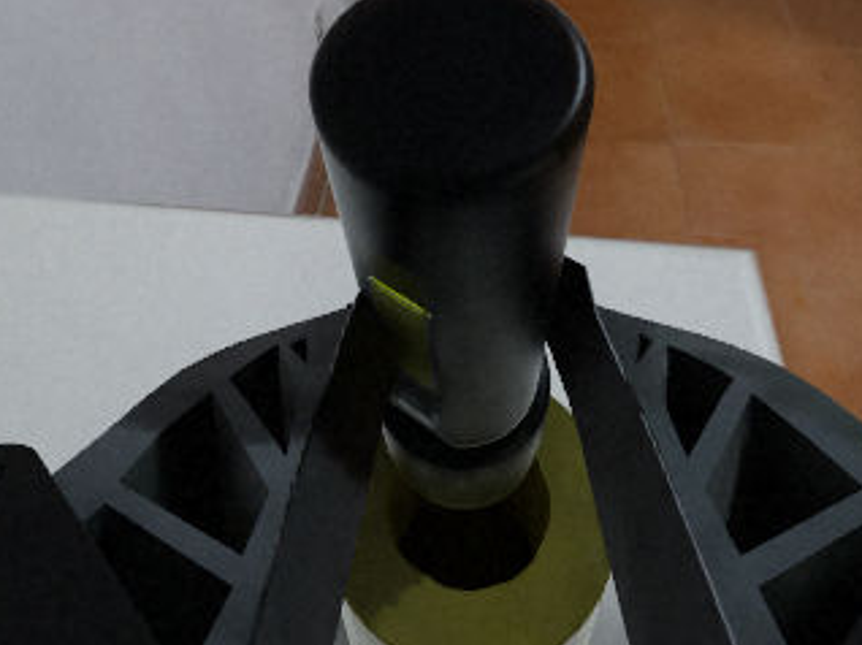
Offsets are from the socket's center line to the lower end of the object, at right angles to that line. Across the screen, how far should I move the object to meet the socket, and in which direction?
1 mm to the right
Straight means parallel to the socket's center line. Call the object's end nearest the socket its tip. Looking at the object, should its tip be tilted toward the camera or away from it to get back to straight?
toward
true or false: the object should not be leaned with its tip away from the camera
true
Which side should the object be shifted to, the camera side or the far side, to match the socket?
The camera side, 11 mm.
